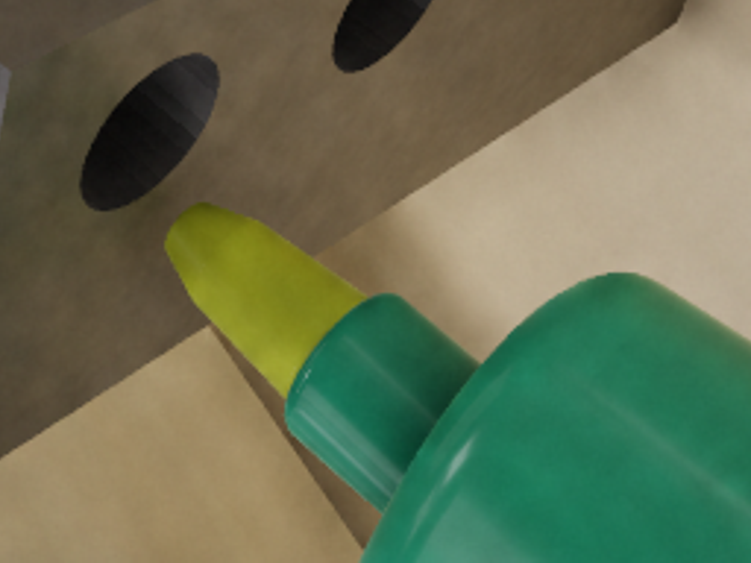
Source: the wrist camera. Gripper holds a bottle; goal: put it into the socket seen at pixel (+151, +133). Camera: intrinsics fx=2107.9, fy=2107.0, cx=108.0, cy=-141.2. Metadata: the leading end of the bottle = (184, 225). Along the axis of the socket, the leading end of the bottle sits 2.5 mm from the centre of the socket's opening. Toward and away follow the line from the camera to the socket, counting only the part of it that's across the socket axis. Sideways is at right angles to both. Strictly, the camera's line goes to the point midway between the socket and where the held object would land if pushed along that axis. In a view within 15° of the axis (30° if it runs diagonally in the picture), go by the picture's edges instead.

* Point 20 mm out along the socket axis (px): (338, 292)
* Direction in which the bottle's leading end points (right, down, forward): [-0.69, -0.53, 0.49]
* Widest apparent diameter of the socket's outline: 192 px
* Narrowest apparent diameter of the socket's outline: 85 px
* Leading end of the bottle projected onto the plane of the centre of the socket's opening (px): (163, 206)
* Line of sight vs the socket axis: 64 degrees
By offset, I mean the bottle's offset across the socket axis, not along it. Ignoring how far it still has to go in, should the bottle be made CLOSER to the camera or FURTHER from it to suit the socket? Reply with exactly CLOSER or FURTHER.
CLOSER
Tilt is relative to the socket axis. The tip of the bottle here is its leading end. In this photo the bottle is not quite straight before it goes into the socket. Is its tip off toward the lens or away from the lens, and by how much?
Toward the lens, 3°
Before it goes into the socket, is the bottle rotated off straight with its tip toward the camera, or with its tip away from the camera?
It's rotated with its tip toward the camera.
